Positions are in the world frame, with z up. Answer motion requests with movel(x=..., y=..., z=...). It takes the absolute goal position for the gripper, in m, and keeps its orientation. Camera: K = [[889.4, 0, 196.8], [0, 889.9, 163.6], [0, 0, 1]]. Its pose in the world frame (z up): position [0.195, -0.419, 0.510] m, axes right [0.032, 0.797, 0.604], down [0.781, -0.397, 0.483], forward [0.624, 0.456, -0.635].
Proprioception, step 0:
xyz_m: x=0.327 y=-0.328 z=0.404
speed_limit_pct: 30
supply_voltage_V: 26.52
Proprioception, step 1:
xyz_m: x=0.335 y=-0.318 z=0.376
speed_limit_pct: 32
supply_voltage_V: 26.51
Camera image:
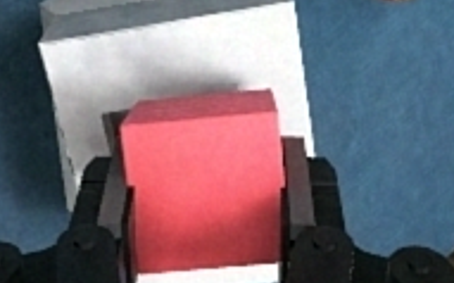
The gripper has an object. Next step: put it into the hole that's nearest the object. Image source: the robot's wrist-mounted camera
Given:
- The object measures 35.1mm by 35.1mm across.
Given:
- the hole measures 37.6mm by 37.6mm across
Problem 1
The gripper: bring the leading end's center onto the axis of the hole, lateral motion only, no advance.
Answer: movel(x=0.341, y=-0.325, z=0.372)
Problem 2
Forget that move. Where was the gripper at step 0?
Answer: x=0.327 y=-0.328 z=0.404
